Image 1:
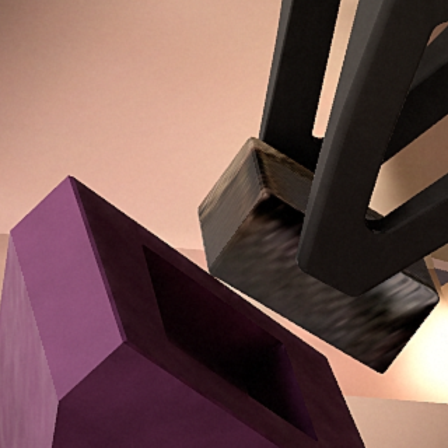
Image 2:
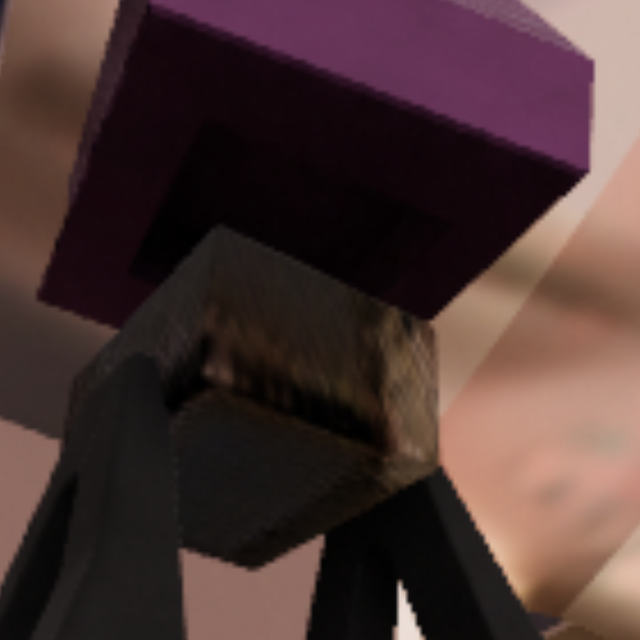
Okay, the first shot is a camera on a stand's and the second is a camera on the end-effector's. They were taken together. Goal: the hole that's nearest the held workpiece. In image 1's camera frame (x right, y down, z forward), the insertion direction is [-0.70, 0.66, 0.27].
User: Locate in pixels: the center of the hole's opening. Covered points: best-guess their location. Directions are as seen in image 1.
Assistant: (228, 342)
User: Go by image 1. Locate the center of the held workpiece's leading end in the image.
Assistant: (286, 292)
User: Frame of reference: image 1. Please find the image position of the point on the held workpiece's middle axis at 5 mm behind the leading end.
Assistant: (300, 273)
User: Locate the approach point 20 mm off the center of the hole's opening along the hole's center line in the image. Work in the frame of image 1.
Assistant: (300, 278)
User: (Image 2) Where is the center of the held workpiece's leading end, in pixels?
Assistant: (244, 352)
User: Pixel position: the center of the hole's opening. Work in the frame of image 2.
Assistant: (274, 251)
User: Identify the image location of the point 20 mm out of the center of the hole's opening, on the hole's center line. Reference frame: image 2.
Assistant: (242, 381)
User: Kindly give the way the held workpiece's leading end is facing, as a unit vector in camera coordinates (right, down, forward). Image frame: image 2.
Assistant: [0.10, -0.68, 0.73]
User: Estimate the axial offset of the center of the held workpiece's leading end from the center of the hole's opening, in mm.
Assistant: 16.1
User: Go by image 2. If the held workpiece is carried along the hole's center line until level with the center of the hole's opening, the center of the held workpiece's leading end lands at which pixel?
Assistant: (270, 248)
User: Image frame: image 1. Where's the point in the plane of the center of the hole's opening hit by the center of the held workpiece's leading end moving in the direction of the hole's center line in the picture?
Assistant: (228, 344)
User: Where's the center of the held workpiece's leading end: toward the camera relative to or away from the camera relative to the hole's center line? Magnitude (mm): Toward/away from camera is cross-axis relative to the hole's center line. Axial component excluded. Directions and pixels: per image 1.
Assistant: 0.8 mm toward
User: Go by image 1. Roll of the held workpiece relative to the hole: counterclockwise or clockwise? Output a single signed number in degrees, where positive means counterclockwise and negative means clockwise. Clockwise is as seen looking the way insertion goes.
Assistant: -11
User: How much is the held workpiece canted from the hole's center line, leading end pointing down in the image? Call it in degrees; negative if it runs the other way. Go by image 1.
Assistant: 10
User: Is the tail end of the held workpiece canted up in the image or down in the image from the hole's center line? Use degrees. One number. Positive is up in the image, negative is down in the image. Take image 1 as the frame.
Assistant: 10
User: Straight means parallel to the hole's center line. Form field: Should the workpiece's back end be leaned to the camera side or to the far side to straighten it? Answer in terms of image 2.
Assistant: The back end should be leaned 7° to the far side.
